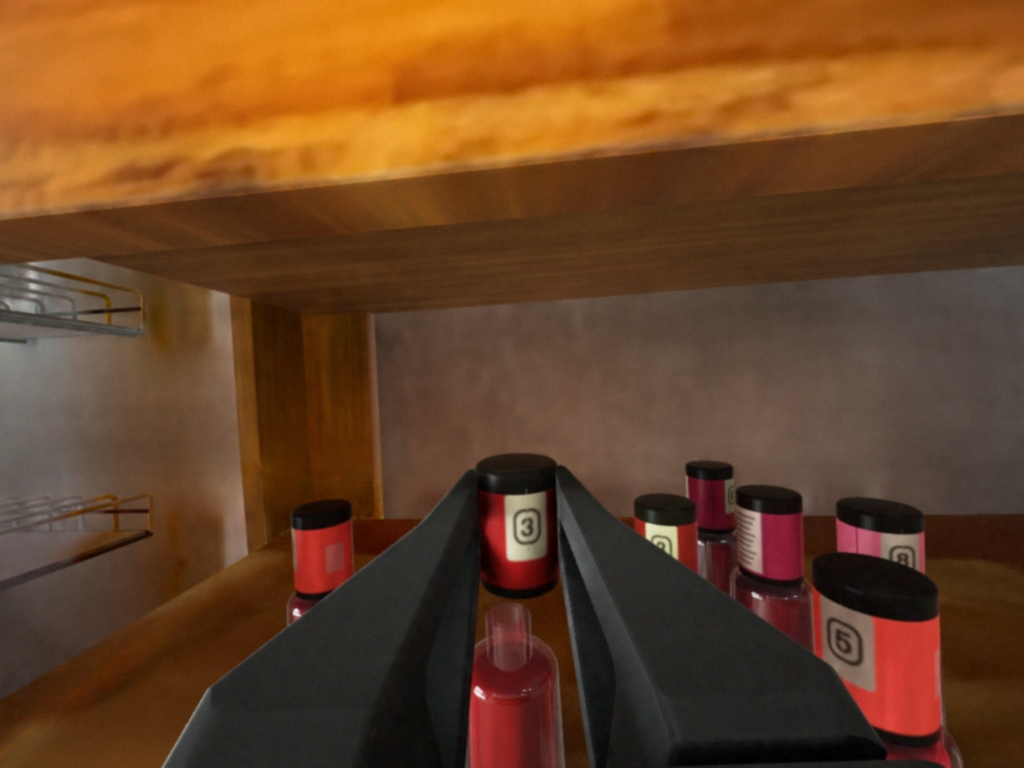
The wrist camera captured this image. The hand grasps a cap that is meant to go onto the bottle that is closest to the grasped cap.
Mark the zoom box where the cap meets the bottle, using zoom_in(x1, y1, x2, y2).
zoom_in(360, 410, 650, 700)
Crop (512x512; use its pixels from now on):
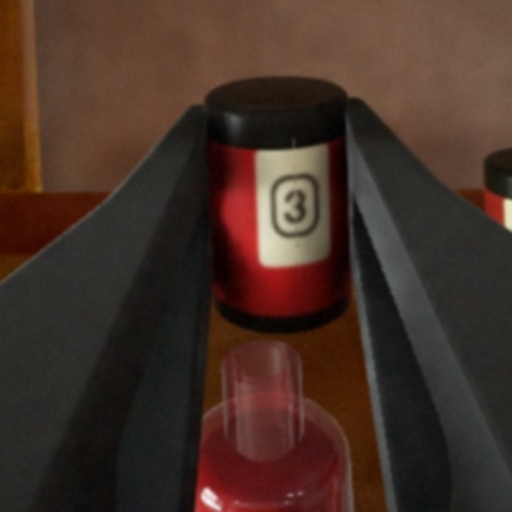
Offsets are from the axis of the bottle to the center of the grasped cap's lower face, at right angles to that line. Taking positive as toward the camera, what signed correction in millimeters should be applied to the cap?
-6.8 mm
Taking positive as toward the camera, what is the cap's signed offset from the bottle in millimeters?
+6.8 mm
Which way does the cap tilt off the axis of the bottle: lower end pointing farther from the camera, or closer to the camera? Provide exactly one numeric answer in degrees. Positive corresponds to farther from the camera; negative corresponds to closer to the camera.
+3
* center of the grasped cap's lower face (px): [282, 293]
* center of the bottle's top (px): [261, 361]
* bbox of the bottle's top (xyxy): [221, 339, 301, 385]
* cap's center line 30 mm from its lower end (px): [276, 102]
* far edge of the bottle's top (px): [261, 339]
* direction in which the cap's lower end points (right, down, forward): [0.03, 1.00, 0.06]
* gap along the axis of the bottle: 0.0144 m
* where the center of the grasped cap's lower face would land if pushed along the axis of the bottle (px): [286, 385]
